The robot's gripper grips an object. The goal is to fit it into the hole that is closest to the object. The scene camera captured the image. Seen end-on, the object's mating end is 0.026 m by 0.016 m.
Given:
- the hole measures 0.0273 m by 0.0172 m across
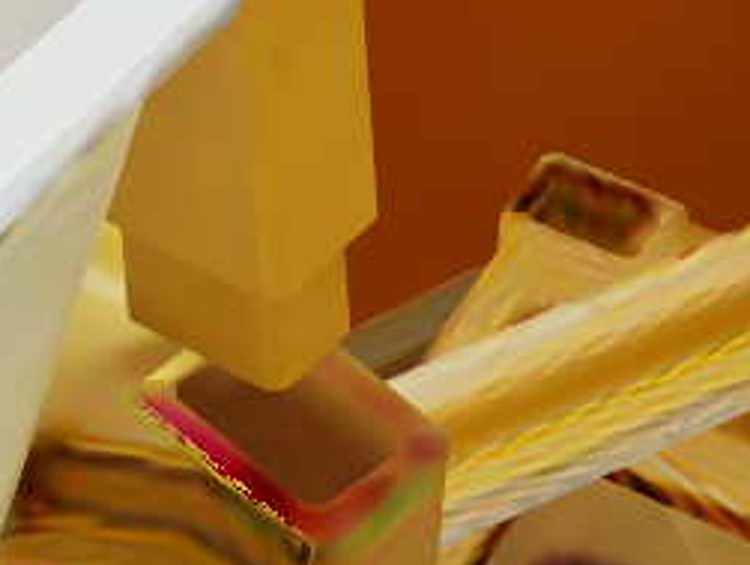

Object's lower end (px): (238, 319)
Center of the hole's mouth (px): (288, 416)
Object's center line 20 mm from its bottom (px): (227, 202)
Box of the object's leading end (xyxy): [118, 244, 358, 396]
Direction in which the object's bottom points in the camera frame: [0.09, 0.71, 0.70]
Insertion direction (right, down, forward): [-0.01, 0.64, 0.77]
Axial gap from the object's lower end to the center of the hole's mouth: 5 mm
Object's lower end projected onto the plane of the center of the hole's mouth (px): (236, 344)
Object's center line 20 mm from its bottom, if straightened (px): (244, 212)
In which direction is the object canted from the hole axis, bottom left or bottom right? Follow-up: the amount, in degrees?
6 degrees right
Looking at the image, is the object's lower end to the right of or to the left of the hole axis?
Left
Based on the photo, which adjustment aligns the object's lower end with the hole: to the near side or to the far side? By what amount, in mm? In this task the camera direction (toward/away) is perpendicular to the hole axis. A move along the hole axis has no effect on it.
12 mm to the near side
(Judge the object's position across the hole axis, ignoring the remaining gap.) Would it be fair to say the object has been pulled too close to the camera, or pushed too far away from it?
pushed
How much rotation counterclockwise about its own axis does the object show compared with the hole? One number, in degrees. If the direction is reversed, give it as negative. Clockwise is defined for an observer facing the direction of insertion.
8
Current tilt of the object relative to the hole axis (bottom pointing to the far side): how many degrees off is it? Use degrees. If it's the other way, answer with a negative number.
-5
